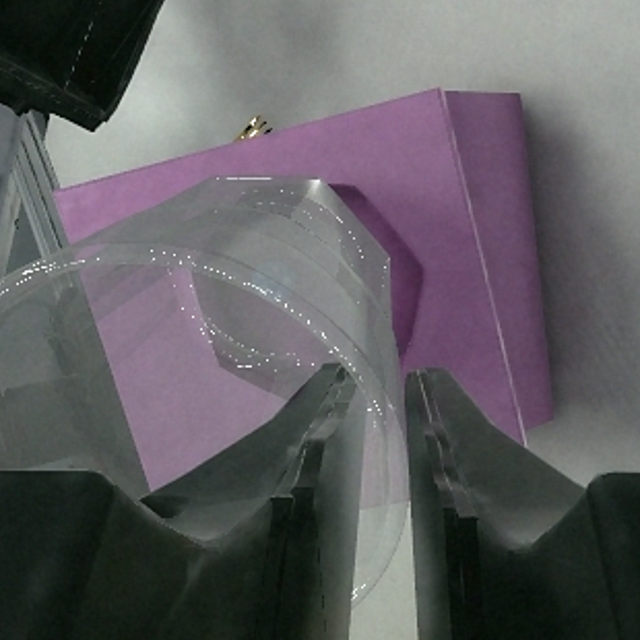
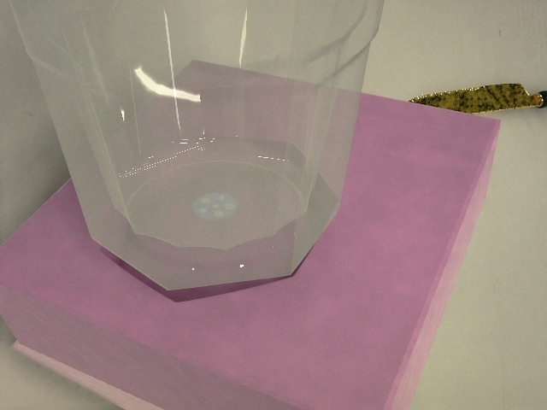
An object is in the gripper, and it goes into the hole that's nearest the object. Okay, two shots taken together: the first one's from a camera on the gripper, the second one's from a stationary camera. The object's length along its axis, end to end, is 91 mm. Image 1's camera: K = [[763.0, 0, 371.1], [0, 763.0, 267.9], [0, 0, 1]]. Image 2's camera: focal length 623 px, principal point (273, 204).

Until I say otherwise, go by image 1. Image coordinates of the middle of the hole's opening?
(306, 295)
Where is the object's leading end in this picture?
(274, 279)
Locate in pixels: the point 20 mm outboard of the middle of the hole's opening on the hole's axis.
(291, 313)
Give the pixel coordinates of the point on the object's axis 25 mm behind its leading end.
(253, 317)
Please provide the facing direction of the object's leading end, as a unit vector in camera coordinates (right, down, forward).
[0.10, -0.36, 0.93]
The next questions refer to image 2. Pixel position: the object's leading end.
(215, 210)
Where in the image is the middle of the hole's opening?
(217, 206)
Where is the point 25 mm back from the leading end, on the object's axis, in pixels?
(211, 129)
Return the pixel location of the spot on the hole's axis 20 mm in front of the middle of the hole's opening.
(206, 153)
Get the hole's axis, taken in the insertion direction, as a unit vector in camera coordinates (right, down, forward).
[0.09, 0.71, 0.69]
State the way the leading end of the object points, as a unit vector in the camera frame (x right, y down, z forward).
[-0.01, 0.81, 0.58]
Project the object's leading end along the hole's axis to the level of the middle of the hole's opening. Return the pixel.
(220, 229)
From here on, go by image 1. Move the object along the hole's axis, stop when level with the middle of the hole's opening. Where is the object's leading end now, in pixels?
(281, 273)
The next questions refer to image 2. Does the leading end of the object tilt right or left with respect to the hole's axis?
left
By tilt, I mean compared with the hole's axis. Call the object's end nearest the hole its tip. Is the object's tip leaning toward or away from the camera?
It's leaning toward the camera.
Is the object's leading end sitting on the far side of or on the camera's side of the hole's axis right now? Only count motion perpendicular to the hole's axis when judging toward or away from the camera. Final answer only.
camera's side
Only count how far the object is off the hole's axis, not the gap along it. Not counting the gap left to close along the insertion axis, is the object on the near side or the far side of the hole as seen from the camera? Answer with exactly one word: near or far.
near
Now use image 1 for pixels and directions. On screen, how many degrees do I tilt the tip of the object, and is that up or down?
9.8°, down
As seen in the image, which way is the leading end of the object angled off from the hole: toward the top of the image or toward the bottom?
top
